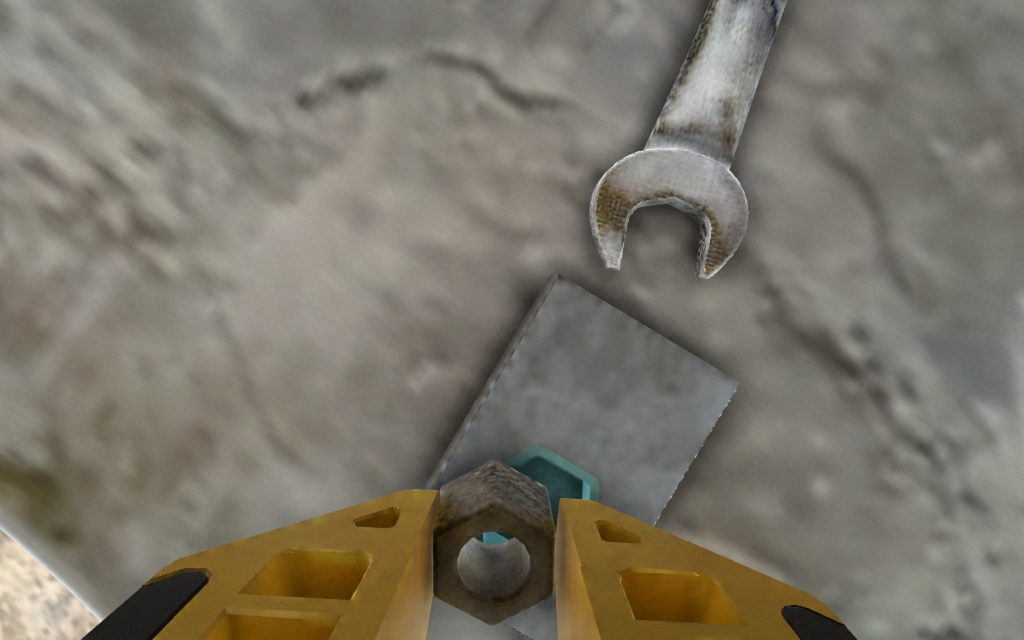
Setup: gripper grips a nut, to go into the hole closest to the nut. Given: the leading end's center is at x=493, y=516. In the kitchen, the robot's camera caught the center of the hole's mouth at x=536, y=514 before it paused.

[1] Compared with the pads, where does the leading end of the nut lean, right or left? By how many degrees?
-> 2 degrees left

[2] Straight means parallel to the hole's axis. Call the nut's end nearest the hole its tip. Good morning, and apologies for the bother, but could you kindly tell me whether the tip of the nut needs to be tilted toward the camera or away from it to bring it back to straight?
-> Away

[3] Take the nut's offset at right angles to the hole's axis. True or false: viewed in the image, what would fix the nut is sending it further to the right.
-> True

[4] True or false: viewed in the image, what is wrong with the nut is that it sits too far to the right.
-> False

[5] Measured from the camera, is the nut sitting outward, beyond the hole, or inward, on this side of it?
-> Inward

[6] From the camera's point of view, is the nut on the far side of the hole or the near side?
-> The near side
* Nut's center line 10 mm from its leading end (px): x=494, y=550
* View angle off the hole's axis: 20 degrees
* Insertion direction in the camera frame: [-0.03, -0.05, 1.00]
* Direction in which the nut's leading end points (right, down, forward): [-0.03, -0.20, 0.98]
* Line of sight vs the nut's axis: 29 degrees
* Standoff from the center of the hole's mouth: 0.0070 m
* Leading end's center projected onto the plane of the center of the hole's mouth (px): x=493, y=501
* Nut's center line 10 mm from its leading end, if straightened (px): x=493, y=540
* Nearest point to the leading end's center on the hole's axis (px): x=539, y=529
